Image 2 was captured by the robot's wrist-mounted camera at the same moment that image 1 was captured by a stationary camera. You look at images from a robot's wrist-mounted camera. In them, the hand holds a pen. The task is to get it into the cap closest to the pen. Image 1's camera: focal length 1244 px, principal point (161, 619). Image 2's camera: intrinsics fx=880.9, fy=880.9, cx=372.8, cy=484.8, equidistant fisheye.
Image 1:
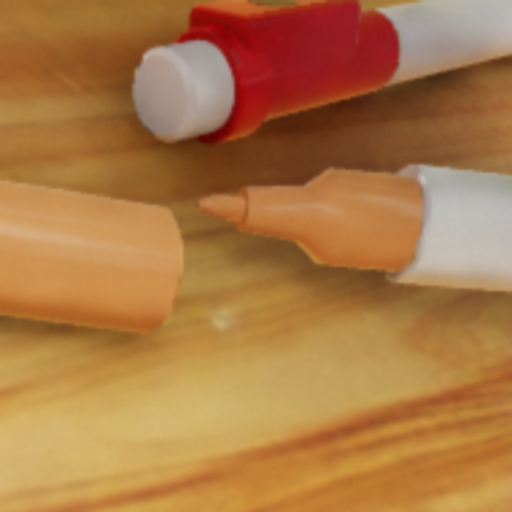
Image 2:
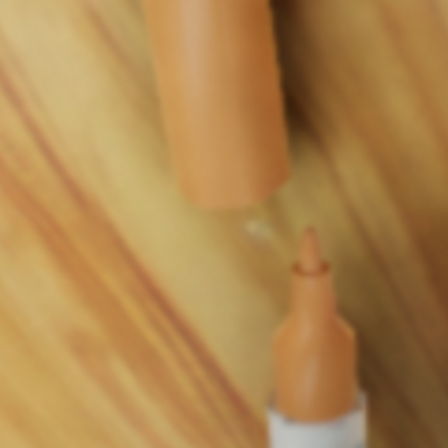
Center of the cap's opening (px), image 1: (157, 271)
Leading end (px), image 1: (197, 204)
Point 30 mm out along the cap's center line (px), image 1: (394, 306)
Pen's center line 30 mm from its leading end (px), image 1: (446, 228)
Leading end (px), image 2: (309, 229)
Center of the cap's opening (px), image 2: (234, 181)
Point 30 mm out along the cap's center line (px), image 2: (267, 374)
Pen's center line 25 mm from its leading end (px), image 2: (316, 404)
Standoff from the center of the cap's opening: 5.5 mm
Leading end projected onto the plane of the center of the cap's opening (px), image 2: (305, 188)
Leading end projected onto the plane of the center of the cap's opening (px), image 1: (151, 196)

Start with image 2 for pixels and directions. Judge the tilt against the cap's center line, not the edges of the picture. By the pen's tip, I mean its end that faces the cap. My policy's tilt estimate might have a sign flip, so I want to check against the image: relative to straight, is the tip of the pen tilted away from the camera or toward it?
The tip is tilted away from the camera.

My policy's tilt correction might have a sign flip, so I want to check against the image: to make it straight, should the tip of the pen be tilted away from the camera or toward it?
The tip should be tilted toward the camera.

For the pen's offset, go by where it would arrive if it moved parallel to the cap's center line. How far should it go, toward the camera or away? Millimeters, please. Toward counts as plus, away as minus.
-3.7 mm

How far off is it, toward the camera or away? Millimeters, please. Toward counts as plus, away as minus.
+3.7 mm

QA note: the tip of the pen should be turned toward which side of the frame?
Left

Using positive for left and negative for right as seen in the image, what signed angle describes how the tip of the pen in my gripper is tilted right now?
-4°
